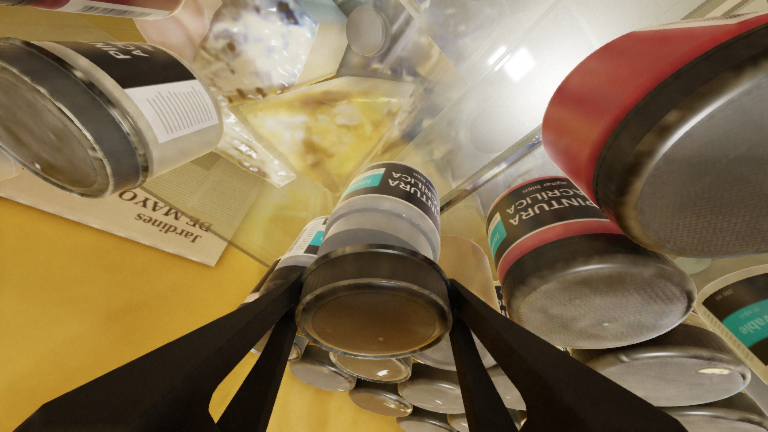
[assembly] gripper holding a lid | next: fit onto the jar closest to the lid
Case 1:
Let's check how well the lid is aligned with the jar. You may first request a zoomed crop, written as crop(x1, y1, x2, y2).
crop(260, 160, 510, 410)
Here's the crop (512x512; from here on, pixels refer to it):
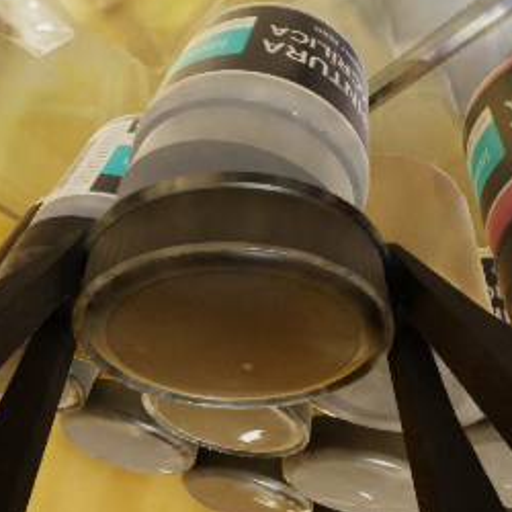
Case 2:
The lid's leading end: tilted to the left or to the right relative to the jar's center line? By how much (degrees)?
10.3 degrees left
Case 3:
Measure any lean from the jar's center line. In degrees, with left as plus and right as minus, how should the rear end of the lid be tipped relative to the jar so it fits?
+10.3°
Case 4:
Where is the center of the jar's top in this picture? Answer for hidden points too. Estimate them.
(230, 233)
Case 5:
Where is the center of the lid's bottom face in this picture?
(236, 279)
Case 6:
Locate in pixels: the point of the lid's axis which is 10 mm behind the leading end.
(234, 319)
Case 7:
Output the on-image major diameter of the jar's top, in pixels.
243
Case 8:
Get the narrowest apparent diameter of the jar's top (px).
155
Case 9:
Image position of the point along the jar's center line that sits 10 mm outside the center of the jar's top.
(221, 266)
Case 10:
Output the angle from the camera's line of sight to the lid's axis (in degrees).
57.0
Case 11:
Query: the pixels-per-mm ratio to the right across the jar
3.9
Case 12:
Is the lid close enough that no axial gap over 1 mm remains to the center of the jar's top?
No
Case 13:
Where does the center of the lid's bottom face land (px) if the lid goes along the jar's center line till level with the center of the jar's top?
(246, 240)
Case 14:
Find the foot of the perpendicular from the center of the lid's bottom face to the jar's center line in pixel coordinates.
(219, 272)
